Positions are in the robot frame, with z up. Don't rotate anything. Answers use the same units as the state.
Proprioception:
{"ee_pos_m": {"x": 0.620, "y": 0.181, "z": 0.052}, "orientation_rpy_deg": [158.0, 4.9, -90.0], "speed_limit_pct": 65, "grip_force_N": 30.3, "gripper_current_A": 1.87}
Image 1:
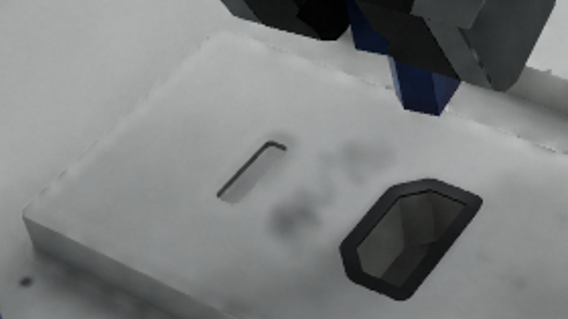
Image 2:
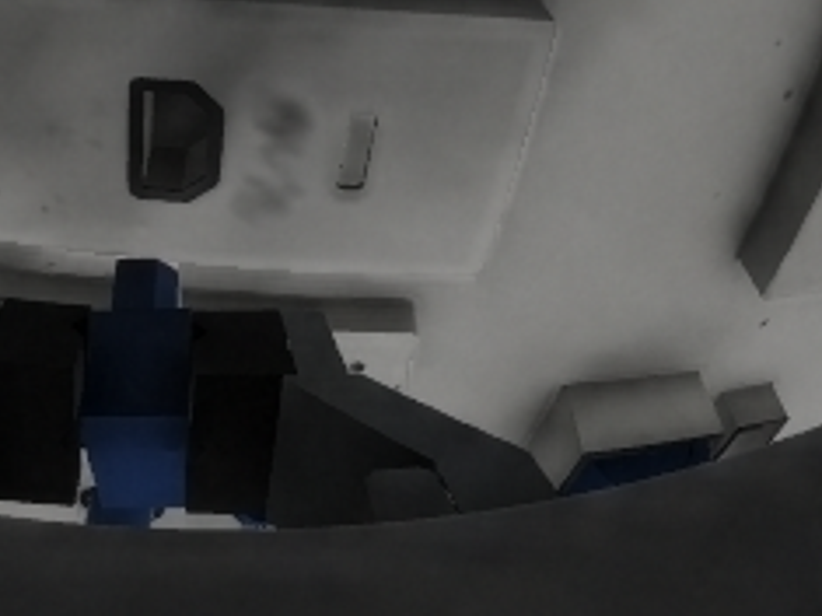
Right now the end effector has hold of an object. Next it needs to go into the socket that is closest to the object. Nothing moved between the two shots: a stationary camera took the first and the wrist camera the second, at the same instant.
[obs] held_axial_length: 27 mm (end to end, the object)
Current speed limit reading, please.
65%

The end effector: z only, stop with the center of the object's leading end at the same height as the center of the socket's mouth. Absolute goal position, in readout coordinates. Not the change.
{"x": 0.620, "y": 0.181, "z": 0.030}
